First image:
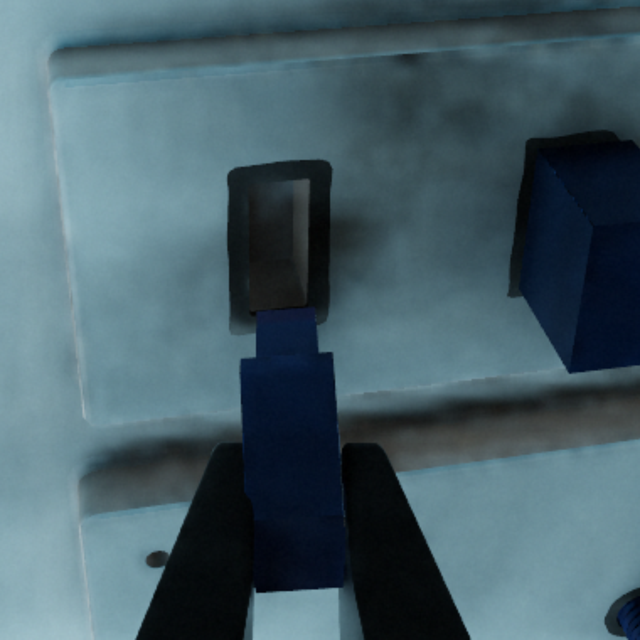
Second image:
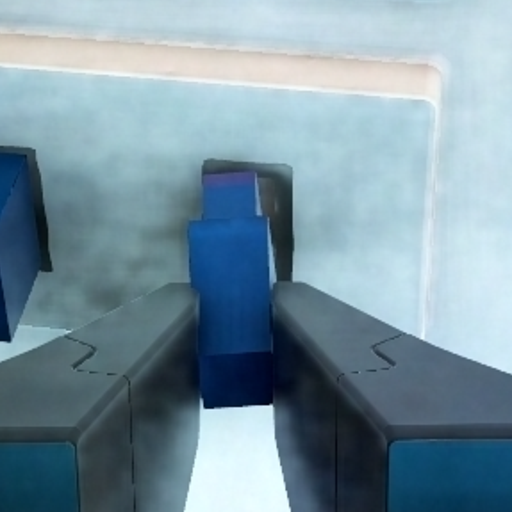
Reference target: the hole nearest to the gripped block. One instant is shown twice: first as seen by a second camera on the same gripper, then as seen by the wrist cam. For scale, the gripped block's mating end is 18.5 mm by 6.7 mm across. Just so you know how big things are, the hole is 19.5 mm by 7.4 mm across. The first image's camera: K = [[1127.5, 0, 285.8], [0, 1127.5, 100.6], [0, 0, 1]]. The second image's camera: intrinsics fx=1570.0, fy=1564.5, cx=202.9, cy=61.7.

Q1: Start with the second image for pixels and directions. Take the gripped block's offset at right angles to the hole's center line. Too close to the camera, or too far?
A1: Too close.
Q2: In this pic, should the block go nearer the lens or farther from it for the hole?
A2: Farther
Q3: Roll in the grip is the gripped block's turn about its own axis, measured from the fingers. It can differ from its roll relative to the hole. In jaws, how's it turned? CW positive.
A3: -6°
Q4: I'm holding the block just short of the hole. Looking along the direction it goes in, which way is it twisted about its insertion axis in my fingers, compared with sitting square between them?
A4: Counterclockwise
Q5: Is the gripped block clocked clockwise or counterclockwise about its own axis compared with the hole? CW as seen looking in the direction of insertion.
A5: Counterclockwise
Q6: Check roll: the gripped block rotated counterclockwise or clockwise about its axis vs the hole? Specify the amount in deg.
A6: Counterclockwise, 4°
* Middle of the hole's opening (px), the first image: (279,249)
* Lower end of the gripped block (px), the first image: (292,373)
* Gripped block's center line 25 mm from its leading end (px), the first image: (298,547)
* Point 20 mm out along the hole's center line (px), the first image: (313,363)
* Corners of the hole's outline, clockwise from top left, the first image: (247,183), (311,177), (309,310), (249,317)
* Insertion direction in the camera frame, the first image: [-0.18, -0.48, 0.86]
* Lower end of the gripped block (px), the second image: (237,224)
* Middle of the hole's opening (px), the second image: (249,229)
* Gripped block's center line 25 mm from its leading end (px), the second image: (237,373)
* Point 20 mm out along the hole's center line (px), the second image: (225,333)
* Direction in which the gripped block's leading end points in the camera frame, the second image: [0.02, -0.63, 0.78]
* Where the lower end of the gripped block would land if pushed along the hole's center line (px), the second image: (249,173)
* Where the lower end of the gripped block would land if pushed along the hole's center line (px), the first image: (277,316)
